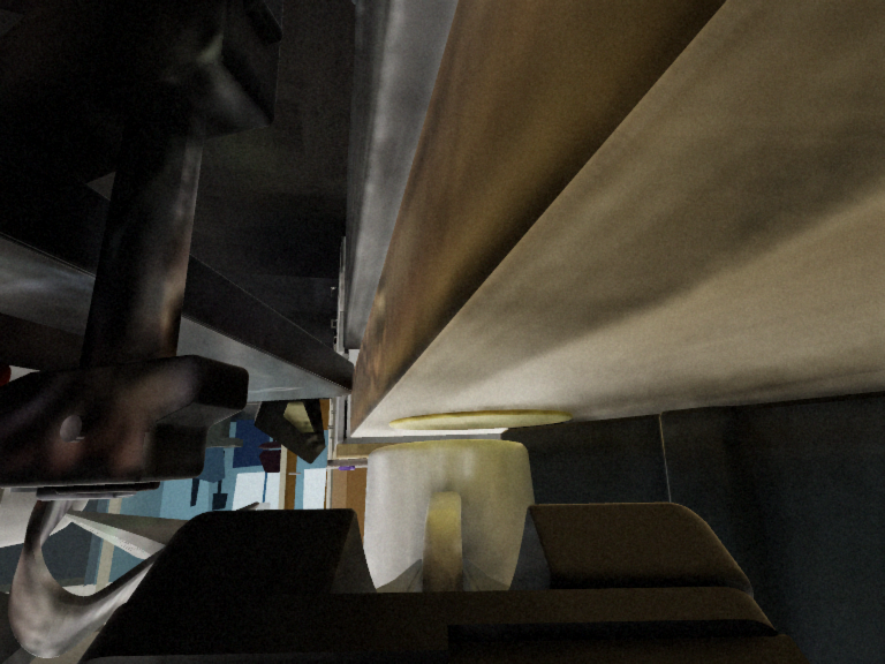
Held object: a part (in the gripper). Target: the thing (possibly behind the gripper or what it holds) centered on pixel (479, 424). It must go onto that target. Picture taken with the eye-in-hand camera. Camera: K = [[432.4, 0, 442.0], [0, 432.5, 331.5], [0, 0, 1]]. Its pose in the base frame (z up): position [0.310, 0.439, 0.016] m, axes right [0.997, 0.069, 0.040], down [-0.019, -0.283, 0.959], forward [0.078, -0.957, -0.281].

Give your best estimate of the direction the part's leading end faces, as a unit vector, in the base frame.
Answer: [0.00, -0.08, -1.00]
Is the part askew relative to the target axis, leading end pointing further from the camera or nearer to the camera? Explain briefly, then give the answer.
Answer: If it were straight, the part would be seen about 89° from end-on
It's seen about 84° from end-on
Its tail end leans 89 - 84 = 5° nearer to the camera, so its leading end points further from the camera
Answer: further
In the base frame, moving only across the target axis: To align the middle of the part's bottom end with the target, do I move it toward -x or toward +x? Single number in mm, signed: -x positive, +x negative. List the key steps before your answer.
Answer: Move to the right ≈ 14.4 mm, along [0.99, 0.12, 0.00]
Move further from the camera ≈ -30.9 mm, along [0.12, -0.99, 0.00]
x: 14.4 × 0.99 + -30.9 × 0.12 = 10.5 mm
Answer: -10.5
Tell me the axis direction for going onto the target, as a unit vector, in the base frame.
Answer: [0.00, 0.00, -1.00]
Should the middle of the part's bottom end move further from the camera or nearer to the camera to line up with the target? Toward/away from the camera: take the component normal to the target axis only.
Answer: nearer
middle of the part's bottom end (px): [447, 448]
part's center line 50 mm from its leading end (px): [452, 568]
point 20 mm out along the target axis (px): [482, 475]
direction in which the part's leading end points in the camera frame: [-0.04, -0.93, 0.36]
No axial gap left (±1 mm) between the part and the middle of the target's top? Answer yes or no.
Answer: no
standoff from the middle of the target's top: 8.3 mm
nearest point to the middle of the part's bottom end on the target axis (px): [480, 445]
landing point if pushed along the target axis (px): [446, 430]
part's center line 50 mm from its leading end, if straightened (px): [452, 566]
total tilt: 4°
